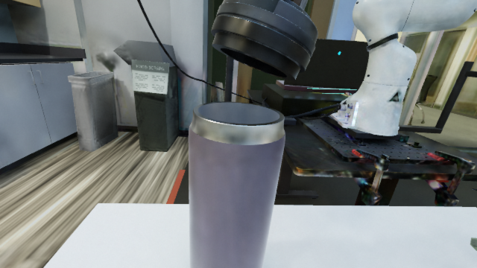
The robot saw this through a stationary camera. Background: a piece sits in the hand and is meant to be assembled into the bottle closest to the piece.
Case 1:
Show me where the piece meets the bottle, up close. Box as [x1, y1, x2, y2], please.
[120, 0, 350, 230]
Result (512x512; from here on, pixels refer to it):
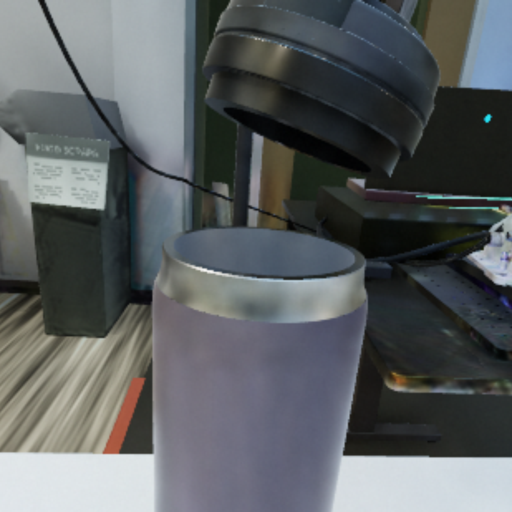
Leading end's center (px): (297,141)
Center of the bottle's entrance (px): (264,247)
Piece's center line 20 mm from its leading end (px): (320,84)
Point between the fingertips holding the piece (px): (349,21)
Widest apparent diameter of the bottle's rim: 183 px
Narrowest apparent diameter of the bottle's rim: 46 px
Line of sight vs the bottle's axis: 76°
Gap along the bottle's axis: 39.9 mm
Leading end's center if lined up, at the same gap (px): (273,139)
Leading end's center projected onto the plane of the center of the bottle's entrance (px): (286,250)
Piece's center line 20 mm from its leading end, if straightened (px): (303,79)
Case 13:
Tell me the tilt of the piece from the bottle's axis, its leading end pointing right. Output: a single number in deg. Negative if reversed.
-17
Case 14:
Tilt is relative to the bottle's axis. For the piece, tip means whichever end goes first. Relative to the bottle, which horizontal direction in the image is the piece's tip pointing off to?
Left
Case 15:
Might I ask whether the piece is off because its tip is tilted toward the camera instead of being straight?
Yes
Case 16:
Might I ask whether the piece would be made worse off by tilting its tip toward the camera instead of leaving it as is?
Yes
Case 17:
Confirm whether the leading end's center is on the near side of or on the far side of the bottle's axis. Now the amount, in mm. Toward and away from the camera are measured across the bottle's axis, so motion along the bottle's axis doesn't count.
Hard to tell from this view: probably between 7.0 mm to the near side and 4.0 mm to the far side. A closer look or another angle would help.
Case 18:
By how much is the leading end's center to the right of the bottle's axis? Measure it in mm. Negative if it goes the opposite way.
+8.5
